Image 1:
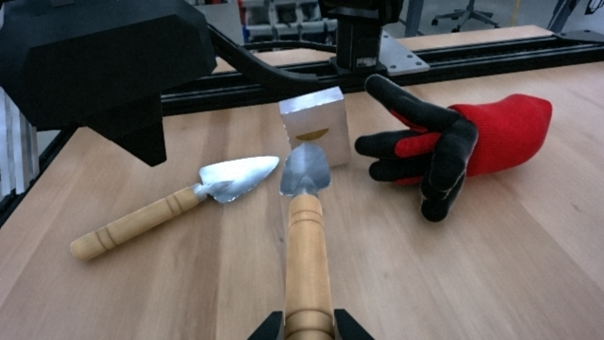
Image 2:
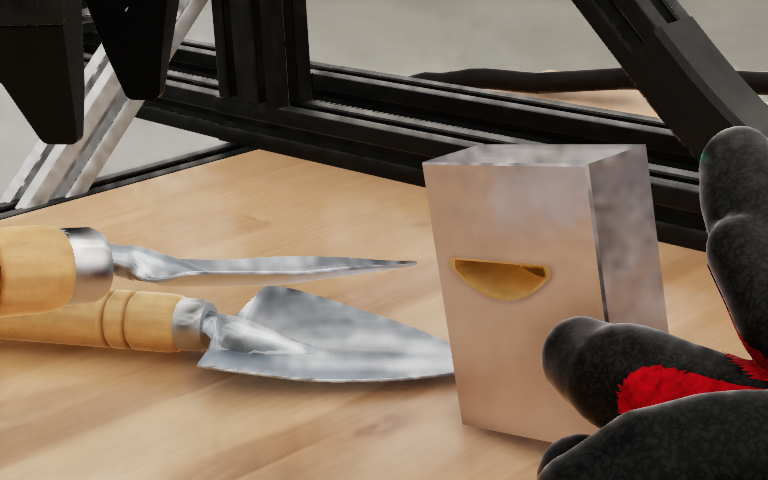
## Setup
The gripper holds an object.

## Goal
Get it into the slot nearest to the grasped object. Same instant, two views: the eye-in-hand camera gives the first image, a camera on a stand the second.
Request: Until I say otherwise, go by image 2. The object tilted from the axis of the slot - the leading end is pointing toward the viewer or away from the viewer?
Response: Toward
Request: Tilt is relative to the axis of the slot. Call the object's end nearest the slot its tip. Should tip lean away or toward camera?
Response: away
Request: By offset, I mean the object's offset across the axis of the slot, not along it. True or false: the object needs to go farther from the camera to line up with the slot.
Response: False
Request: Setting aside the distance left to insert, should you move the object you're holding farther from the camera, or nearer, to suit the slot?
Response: Nearer
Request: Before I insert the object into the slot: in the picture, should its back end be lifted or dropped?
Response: Dropped
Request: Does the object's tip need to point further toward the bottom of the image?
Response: No
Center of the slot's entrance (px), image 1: (312, 136)
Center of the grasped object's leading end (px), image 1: (304, 142)
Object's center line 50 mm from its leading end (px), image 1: (305, 176)
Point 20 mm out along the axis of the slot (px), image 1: (317, 150)
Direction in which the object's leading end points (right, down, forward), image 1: [0.00, -0.51, 0.86]
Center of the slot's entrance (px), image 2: (500, 280)
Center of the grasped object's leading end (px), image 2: (415, 262)
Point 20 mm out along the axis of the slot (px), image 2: (439, 305)
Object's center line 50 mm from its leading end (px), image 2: (222, 278)
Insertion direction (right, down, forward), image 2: [0.73, -0.25, 0.64]
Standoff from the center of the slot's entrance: 17.9 mm
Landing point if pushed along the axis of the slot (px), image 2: (470, 242)
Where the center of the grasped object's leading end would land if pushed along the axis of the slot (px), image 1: (301, 130)
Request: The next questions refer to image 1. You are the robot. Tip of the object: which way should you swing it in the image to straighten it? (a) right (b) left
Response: b
